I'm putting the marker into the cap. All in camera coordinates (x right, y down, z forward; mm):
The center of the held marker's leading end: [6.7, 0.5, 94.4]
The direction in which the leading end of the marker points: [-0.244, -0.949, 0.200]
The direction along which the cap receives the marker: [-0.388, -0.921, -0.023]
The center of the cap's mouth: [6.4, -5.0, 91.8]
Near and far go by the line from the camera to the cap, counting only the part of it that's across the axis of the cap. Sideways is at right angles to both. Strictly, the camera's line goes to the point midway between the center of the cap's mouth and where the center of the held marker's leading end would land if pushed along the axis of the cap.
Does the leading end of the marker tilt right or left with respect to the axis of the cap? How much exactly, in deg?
Right, 7.2 degrees

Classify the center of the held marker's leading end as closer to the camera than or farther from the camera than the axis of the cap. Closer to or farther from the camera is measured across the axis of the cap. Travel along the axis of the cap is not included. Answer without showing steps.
Farther

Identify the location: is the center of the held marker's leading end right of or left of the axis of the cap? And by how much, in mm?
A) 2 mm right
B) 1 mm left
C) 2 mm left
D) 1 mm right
C

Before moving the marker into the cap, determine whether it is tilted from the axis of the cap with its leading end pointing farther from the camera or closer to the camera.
Farther
